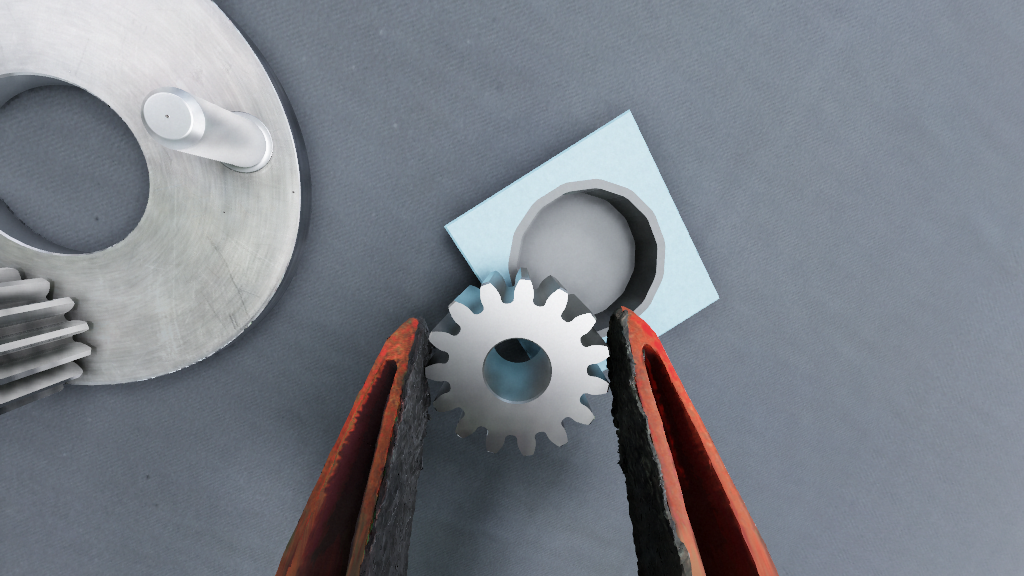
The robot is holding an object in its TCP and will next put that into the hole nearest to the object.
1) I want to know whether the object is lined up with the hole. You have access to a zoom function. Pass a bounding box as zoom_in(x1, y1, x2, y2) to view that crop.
zoom_in(280, 40, 800, 560)
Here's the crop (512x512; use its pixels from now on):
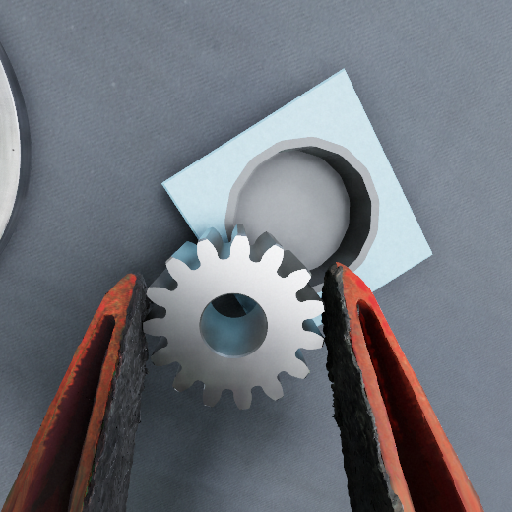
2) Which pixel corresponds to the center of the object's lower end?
(233, 293)
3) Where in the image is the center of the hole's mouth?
(304, 219)
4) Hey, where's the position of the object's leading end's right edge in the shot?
(304, 293)
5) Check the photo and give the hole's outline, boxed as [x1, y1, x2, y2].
[233, 147, 371, 287]
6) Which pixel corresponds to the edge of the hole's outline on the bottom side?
(301, 288)
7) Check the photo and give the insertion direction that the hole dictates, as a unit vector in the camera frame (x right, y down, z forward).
[-0.11, -0.18, 0.98]
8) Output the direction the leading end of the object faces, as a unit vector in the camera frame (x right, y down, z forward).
[0.02, -0.15, 0.99]
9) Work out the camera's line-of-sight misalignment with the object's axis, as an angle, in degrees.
17.0
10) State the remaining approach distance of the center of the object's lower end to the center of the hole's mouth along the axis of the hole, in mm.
6.3 mm
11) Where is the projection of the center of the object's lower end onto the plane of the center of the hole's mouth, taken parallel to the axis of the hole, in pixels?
(231, 287)
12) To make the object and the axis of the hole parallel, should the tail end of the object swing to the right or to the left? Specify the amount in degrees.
7.4° right
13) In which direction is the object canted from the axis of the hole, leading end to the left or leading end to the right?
Right
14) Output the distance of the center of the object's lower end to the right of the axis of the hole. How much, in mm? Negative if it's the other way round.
-23.2
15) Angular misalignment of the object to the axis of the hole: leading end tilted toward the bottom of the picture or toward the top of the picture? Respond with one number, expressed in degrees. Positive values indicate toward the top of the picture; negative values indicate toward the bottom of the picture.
-2.1
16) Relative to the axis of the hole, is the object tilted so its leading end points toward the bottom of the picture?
Yes
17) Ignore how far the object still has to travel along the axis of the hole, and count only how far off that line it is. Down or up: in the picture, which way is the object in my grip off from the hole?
down
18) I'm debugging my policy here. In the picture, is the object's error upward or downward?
Downward
